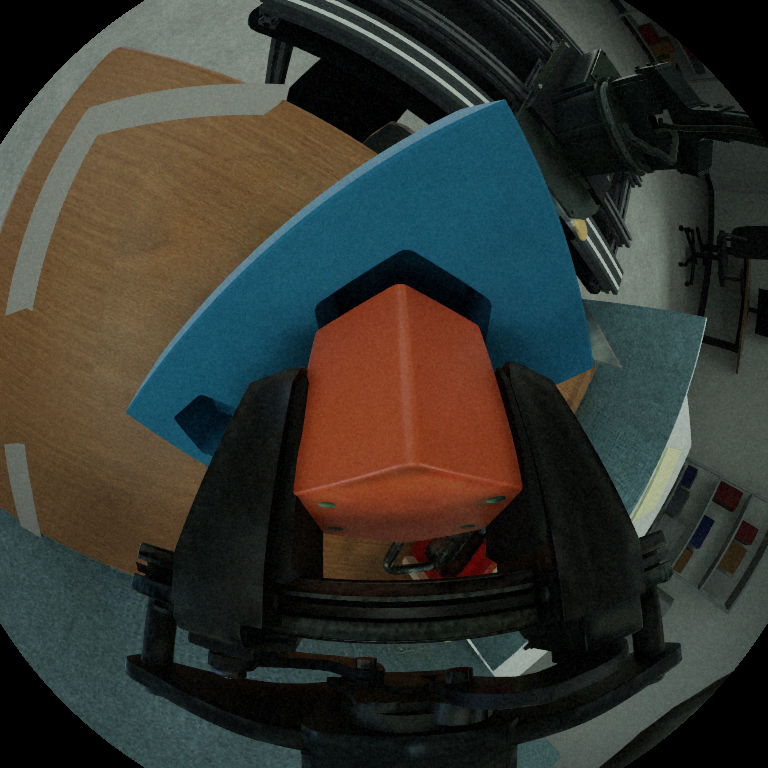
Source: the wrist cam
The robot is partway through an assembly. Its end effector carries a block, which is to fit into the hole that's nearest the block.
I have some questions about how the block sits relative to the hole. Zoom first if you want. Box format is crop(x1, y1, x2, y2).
crop(150, 190, 550, 590)
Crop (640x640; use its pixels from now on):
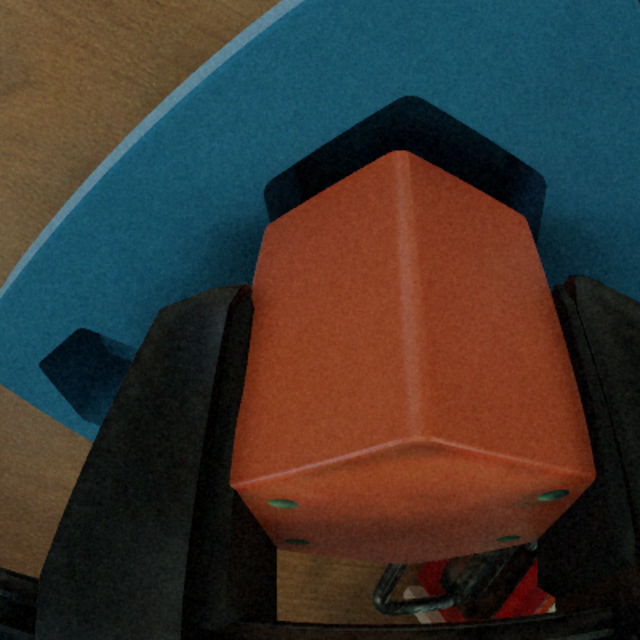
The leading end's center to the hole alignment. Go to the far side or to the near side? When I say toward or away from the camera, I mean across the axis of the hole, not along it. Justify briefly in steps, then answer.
Leading end at (400, 273), hole at (410, 243)
Gap along the axis ≈ 2.0 mm
Pushed straight in, it lands at (400, 265)
Its miss has a component of 21.1 px to the far side
Scale that way ≈ 4.95 px/mm
Offset = 21.1 / 4.95 = 4.3 mm
Answer: Near side
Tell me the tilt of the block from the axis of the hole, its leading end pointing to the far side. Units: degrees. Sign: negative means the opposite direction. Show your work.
If it were straight, the block would be seen about 42° from end-on
It's seen about 45° from end-on
Its back end leans 45 - 42 = 3° to the far side, so its leading end points to the near side
Answer: -3
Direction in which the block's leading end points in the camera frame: [0.00, -0.76, 0.65]
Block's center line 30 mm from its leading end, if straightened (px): (409, 446)
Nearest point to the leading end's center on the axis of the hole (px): (411, 251)
